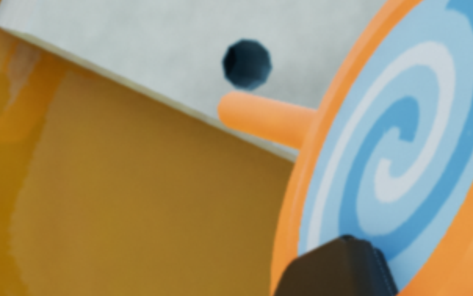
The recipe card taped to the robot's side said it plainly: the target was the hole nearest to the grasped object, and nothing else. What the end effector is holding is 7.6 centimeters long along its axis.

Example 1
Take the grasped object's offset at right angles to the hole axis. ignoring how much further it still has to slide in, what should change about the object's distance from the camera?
make it farther

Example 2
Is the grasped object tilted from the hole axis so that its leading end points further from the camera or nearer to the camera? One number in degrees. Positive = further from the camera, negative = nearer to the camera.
0

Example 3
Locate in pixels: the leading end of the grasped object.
(232, 109)

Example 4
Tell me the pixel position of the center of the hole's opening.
(247, 64)

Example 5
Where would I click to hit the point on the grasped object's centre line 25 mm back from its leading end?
(302, 128)

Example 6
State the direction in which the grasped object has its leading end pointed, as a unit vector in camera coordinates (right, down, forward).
[-0.25, -0.05, 0.97]

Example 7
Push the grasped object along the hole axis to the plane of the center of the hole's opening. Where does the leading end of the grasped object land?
(209, 102)
